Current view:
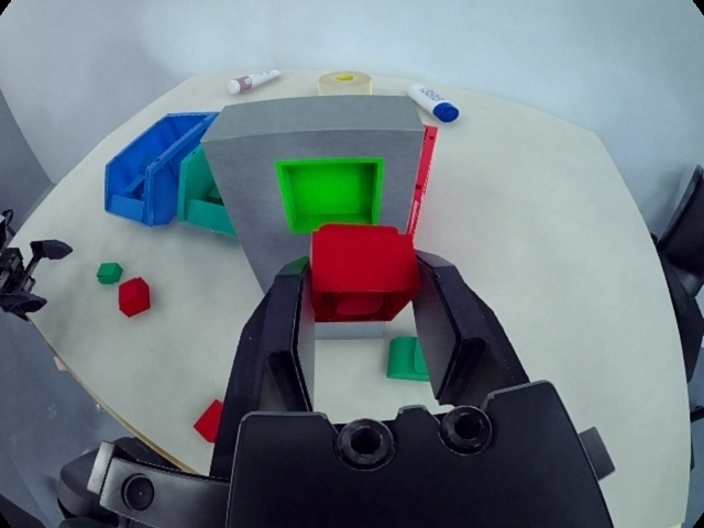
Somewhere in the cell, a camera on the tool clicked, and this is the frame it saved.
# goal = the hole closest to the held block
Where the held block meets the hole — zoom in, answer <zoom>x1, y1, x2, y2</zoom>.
<zoom>210, 60, 500, 350</zoom>
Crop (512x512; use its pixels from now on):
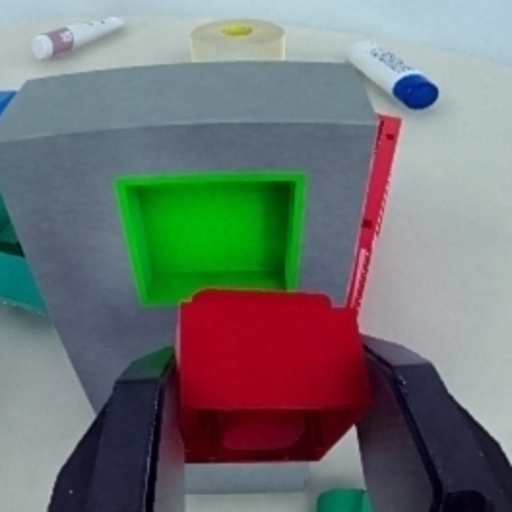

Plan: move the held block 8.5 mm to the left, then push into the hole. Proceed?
No. Tilt the held block's rear end 3° to the left and 9° nearer to the camera, pivoting on its leading end. Twist it 9° anticlockwise, as seen from its rear end. Then make that move, and slide it straight in.

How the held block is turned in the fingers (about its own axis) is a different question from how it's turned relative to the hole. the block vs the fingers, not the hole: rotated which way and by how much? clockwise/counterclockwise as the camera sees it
clockwise, 10°

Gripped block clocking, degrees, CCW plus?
-10°
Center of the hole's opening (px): (213, 245)
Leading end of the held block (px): (253, 327)
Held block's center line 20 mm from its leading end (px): (260, 421)
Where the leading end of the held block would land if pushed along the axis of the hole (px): (250, 242)
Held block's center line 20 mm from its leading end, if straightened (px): (256, 414)
